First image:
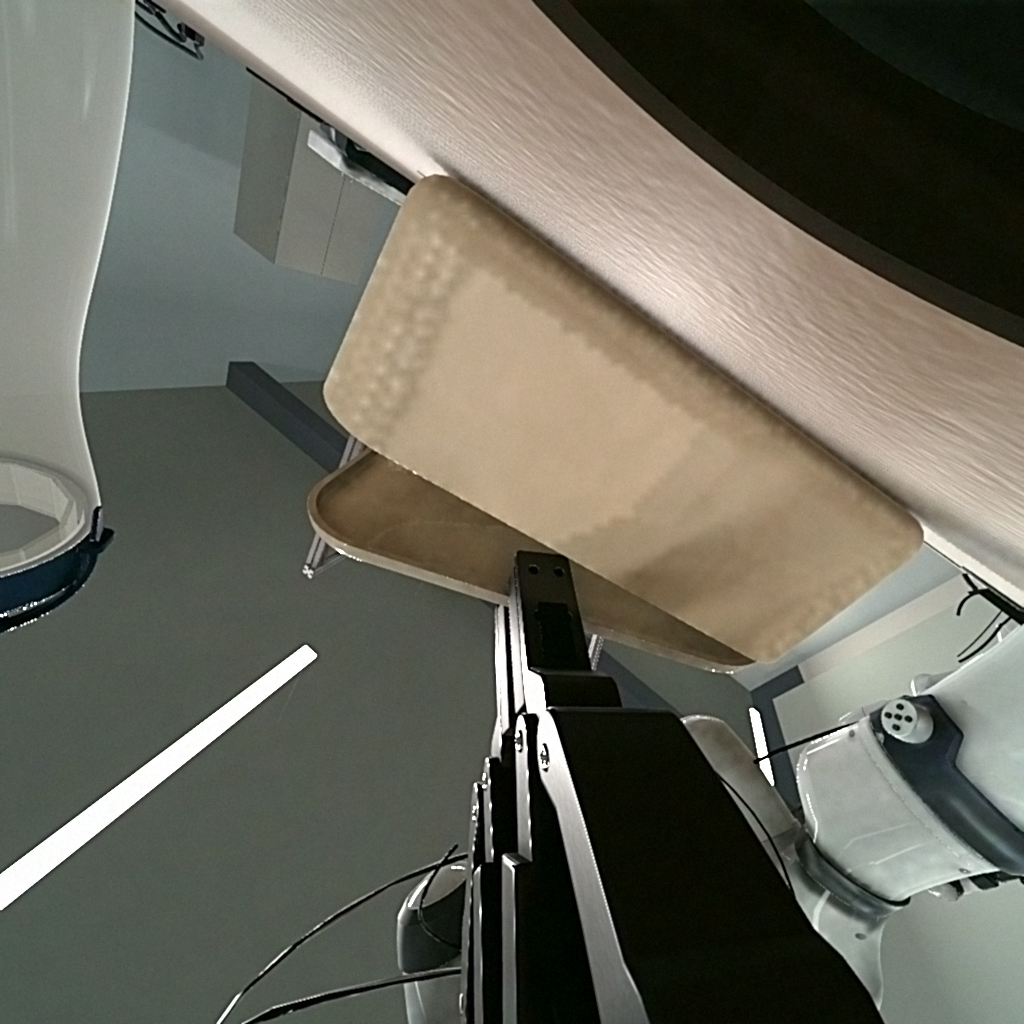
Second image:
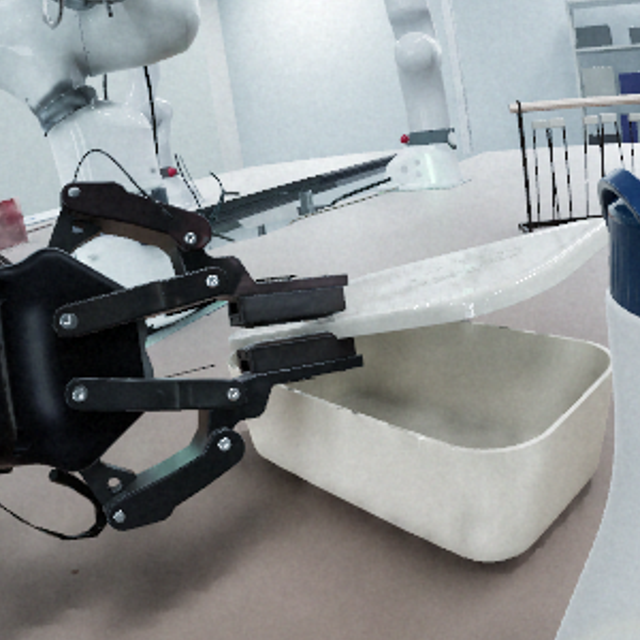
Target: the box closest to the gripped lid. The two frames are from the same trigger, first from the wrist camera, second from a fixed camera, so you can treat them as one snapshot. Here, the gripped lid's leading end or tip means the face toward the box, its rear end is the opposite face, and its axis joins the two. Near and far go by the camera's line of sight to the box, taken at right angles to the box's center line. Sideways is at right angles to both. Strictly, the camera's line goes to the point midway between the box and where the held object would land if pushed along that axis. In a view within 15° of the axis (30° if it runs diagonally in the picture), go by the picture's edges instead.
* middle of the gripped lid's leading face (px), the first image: [545, 520]
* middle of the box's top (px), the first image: [577, 483]
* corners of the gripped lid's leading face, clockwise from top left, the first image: [265, 519], [402, 423], [697, 520], [797, 688]
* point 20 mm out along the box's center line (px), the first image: [551, 514]
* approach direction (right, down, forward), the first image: [0.51, -0.70, -0.50]
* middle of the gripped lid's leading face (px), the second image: [408, 294]
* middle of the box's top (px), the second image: [405, 356]
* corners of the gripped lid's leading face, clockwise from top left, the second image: [209, 355], [354, 287], [633, 221], [526, 310]
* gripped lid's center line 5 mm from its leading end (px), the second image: [405, 285]
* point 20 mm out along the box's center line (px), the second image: [401, 319]
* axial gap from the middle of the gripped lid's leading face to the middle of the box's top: 29.2 mm
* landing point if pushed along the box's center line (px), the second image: [414, 349]
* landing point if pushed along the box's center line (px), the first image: [580, 476]

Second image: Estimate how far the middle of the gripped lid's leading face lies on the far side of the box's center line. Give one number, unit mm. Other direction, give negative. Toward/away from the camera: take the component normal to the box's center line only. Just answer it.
8.6

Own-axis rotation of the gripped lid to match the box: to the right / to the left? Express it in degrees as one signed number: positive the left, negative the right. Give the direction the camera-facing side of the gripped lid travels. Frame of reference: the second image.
3

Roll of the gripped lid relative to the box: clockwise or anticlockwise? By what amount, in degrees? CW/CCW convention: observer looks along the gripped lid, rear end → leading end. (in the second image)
anticlockwise, 3°

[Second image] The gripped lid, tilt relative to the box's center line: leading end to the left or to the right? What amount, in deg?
right, 12°

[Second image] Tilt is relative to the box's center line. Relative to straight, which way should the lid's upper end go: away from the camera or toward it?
Its upper end should go toward the camera.

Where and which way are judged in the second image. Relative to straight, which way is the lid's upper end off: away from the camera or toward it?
Its upper end is off away from the camera.

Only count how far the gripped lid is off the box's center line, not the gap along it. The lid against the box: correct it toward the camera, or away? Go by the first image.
toward the camera

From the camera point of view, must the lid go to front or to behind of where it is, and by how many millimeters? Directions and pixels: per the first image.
To front, 9.8 mm
